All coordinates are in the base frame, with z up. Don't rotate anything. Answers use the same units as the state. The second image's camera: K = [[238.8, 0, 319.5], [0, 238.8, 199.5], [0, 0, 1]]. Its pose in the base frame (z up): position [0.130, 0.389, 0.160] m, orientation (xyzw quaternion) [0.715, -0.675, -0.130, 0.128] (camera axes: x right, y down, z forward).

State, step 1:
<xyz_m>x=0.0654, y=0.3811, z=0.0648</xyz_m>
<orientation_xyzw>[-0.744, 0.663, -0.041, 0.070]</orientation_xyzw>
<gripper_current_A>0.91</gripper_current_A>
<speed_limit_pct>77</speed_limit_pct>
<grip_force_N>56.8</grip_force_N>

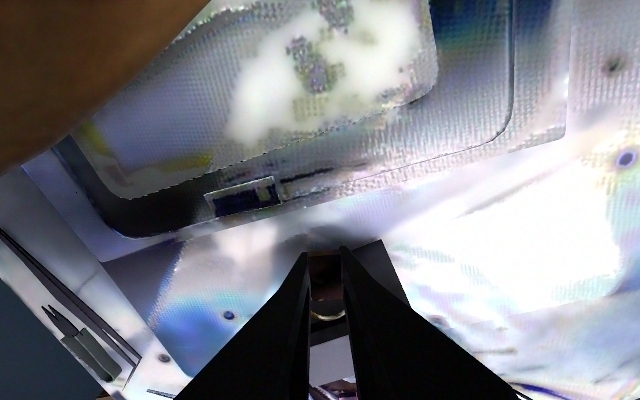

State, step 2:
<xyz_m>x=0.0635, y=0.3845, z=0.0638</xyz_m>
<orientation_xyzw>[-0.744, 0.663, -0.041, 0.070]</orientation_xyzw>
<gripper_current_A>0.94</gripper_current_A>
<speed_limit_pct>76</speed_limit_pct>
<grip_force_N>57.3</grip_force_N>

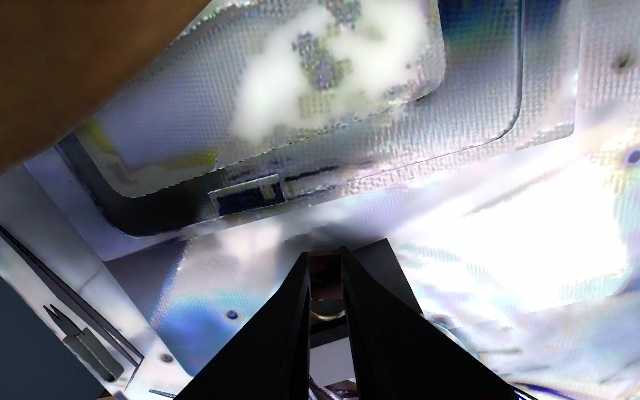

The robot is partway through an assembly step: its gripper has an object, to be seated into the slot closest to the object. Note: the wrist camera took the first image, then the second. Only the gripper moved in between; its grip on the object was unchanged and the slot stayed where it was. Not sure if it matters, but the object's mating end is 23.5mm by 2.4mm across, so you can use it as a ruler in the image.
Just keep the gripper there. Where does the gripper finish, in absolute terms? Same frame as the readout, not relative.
x=0.0635, y=0.3845, z=0.0638
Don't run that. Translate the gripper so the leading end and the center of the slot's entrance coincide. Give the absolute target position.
x=0.0609, y=0.3831, z=0.0637
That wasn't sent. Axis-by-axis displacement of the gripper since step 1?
x=-0.0019, y=0.0034, z=-0.0010
